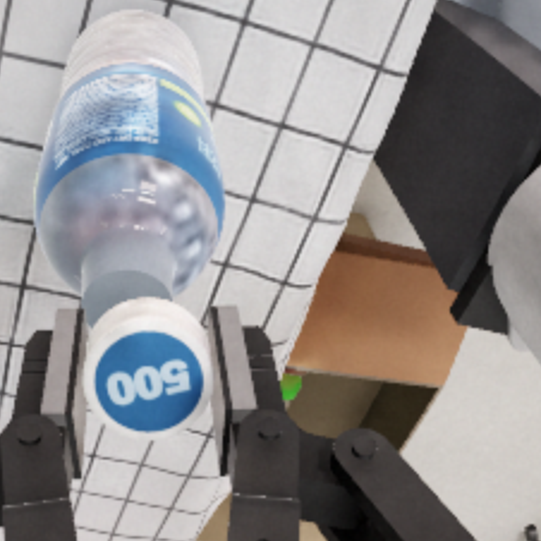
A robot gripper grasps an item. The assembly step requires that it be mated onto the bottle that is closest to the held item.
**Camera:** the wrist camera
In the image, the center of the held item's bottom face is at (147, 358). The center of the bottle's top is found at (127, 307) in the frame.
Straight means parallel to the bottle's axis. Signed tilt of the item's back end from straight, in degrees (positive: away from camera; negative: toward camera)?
-23.0°

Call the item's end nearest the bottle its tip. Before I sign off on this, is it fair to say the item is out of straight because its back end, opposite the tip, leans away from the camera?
No
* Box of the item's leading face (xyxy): [85, 297, 210, 415]
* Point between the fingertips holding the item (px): (148, 351)
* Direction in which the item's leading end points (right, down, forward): [-0.06, -0.22, 0.97]
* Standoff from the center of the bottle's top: 21 mm
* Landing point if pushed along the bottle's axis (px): (146, 306)
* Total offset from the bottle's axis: 5 mm
